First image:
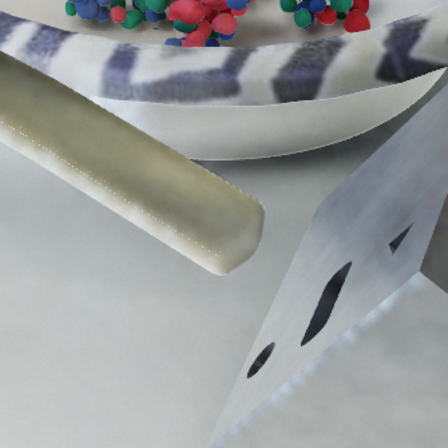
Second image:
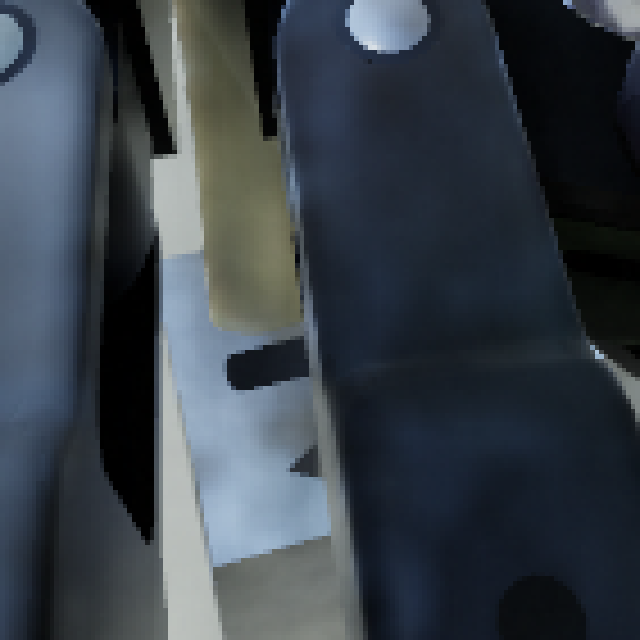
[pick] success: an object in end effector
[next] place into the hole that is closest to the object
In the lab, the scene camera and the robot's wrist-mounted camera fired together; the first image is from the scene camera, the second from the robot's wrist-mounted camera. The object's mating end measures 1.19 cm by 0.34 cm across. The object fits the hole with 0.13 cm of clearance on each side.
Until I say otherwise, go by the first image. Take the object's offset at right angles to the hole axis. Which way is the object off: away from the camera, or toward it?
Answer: toward
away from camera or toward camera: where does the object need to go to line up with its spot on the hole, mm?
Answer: away from camera, 3.5 mm
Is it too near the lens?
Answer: Yes
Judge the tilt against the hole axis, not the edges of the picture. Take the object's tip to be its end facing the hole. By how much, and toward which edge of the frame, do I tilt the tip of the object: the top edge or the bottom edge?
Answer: 6.4° toward the bottom edge
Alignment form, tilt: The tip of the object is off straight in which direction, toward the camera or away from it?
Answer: The tip is off straight by 6.9° toward the camera.
